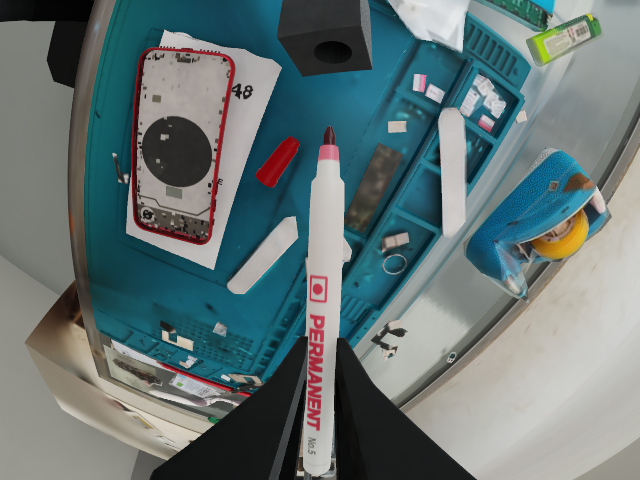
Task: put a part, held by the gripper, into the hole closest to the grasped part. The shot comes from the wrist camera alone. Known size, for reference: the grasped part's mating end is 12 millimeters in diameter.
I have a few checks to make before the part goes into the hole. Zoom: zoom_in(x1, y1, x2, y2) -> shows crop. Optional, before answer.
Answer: zoom_in(200, 0, 440, 240)
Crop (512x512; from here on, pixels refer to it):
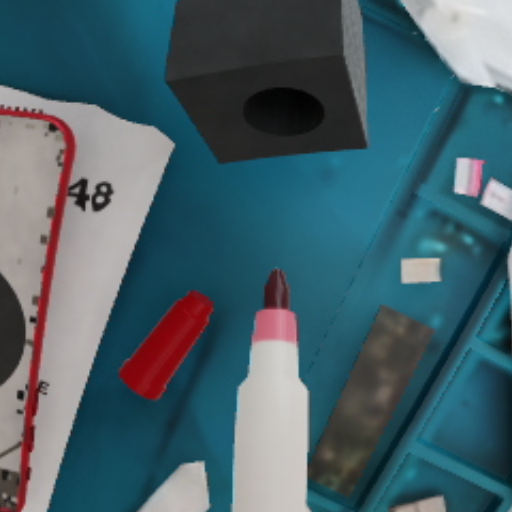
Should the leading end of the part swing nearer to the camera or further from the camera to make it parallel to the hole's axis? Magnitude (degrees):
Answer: further, 4.5°
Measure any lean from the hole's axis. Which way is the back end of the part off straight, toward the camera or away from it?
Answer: Away from the camera, by 4.5°.
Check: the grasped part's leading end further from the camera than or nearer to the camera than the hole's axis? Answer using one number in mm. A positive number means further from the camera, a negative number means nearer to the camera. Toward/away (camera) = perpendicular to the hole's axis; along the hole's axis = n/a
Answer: -0.2
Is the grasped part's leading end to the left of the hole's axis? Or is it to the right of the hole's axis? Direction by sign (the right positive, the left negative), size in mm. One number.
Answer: -0.2
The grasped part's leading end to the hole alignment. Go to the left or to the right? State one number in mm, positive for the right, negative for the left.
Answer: 0.2
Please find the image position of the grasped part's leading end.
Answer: (276,268)
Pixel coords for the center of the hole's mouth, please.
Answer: (283,112)
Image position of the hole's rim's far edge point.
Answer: (282,136)
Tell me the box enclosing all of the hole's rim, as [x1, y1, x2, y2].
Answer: [242, 87, 325, 136]
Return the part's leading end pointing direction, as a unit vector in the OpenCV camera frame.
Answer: [0.04, -1.00, -0.02]
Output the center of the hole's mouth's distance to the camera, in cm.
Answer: 13.3 cm
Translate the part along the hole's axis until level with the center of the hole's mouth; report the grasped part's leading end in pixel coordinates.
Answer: (282,112)
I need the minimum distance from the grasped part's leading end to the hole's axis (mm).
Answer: 0.3 mm
